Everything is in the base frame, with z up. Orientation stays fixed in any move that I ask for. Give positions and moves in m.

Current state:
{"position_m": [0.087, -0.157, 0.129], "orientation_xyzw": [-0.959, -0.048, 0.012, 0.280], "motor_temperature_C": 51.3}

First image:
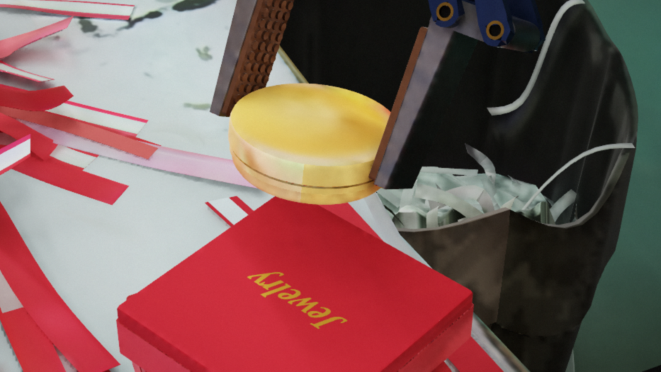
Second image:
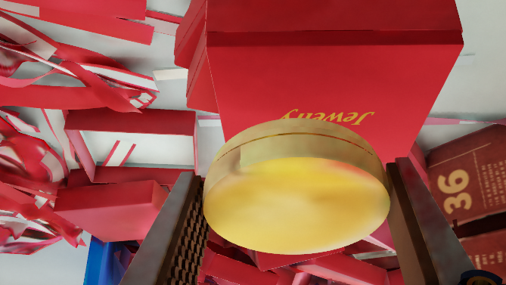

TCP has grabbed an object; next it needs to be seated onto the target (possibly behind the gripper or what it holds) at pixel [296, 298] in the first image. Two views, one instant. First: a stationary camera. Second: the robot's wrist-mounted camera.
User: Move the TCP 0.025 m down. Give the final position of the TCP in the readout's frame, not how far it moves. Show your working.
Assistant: Now at [0.087, -0.157, 0.129]
Move by [0.000, 0.000, -0.025]
x: 0.087 + 0.000 = 0.087
y: -0.157 + 0.000 = -0.157
z: 0.129 - 0.025 = 0.104
Answer: [0.087, -0.157, 0.104]
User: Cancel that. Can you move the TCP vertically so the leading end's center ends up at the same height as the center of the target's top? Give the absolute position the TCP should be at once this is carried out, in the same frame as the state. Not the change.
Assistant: [0.087, -0.157, 0.091]
